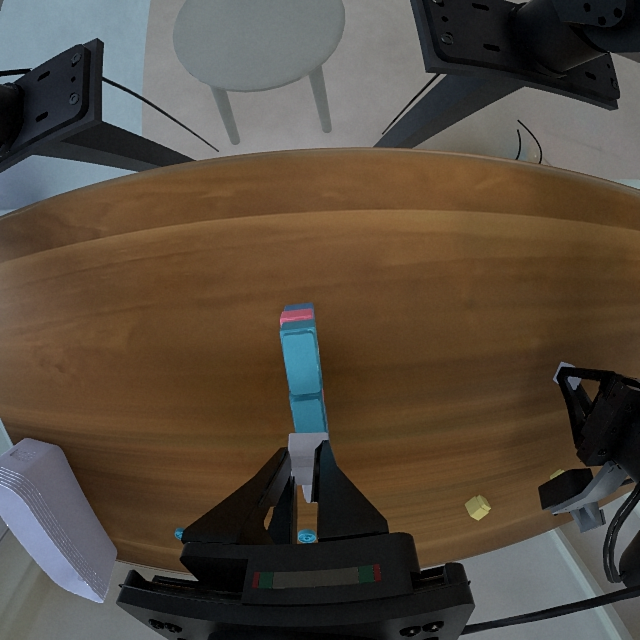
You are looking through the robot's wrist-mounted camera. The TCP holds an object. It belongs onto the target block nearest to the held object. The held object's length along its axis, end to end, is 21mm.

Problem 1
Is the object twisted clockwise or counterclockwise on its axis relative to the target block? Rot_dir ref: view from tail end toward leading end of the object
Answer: clockwise
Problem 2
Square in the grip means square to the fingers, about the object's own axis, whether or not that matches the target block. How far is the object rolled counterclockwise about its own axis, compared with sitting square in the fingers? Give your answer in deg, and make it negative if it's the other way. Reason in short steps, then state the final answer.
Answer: Across its leading end, its midline runs from (290, 444) to (328, 443)
Square in the fingers, that would run from (291, 446) to (327, 441)
So it's rolled about 9° clockwise
=> -9
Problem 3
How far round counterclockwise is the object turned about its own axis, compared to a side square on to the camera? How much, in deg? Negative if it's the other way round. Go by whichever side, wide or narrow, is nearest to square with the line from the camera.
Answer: +3
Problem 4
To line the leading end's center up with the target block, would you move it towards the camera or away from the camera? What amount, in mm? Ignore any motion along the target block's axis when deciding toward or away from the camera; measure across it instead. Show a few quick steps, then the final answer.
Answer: Leading end at (309, 444), target block at (309, 425)
Gap along the axis ≈ 27.8 mm
Pushed straight on, it lands at (309, 415)
Its miss has a component of 10.4 px towards the camera
Scale that way ≈ 1.32 px/mm
Offset = 10.4 / 1.32 = 7.9 mm
=> away, 7.9 mm
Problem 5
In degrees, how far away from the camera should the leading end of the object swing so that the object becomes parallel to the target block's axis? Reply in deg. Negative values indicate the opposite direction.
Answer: +12
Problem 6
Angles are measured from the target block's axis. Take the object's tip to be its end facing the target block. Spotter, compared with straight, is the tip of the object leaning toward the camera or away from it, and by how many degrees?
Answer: Toward the camera, 12°
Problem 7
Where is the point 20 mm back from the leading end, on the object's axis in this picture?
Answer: (309, 475)
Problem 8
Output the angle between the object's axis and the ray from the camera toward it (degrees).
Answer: 52 deg
